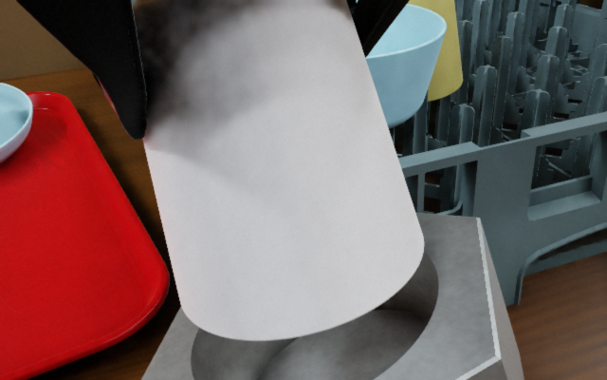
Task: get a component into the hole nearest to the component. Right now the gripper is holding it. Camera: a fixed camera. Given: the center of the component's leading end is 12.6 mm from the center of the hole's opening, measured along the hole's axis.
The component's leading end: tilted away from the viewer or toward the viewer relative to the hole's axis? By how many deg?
0°
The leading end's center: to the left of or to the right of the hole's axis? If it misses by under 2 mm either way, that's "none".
right
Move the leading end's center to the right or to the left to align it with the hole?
left
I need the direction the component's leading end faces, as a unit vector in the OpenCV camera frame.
[0.23, 0.89, 0.39]
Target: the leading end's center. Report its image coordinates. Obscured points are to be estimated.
(300, 261)
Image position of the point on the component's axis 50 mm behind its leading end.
(258, 107)
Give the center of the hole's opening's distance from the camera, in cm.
18.3 cm
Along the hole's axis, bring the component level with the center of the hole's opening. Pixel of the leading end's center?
(314, 292)
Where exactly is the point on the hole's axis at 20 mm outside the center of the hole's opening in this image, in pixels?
(285, 256)
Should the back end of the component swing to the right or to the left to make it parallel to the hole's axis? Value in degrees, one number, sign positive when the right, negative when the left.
-8
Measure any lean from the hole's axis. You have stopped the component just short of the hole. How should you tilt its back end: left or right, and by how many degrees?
Left, 8°
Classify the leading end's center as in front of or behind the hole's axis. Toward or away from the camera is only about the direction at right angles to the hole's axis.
behind
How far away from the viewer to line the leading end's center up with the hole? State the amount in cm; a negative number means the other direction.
-0.67
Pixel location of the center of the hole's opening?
(310, 308)
